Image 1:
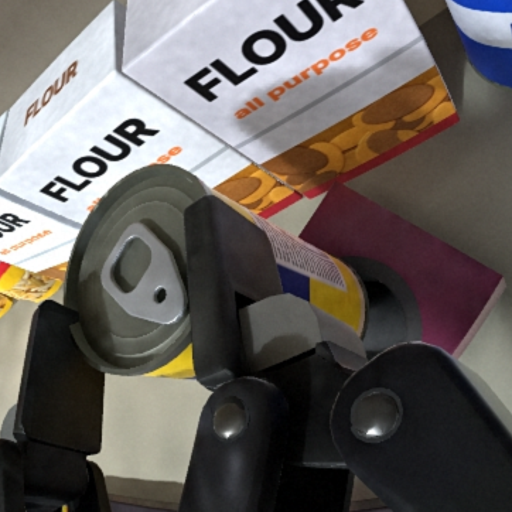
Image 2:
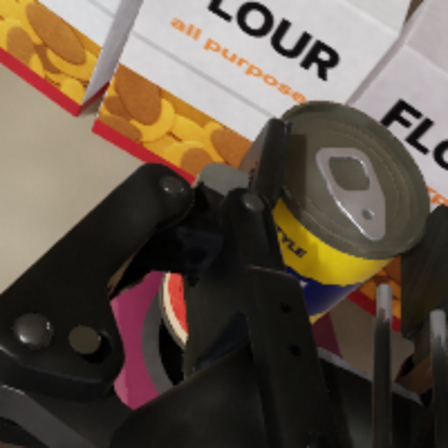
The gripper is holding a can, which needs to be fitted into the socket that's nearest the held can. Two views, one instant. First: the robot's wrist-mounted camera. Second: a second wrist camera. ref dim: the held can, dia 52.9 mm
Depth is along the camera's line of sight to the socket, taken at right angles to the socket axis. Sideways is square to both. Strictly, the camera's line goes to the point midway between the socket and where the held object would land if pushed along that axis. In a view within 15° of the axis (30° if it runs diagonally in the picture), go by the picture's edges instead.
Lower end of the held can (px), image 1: [305, 317]
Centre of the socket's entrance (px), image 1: [338, 338]
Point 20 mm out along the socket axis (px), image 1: [316, 335]
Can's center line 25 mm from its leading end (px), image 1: [273, 309]
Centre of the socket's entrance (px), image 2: [225, 347]
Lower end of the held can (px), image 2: [224, 305]
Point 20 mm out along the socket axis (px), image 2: [247, 327]
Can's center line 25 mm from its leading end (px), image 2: [252, 276]
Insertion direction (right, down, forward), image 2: [-0.40, 0.53, 0.75]
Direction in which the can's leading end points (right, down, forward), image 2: [-0.41, 0.53, 0.74]
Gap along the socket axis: 7 mm
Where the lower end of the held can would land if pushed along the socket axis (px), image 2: [217, 313]
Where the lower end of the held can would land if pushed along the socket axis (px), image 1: [313, 319]

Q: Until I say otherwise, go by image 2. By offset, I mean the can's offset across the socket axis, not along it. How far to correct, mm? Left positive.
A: -12 mm

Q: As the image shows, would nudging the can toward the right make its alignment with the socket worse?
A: No

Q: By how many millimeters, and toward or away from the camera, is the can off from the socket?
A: 8 mm away from the camera.

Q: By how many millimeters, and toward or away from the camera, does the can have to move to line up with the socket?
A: 8 mm toward the camera.
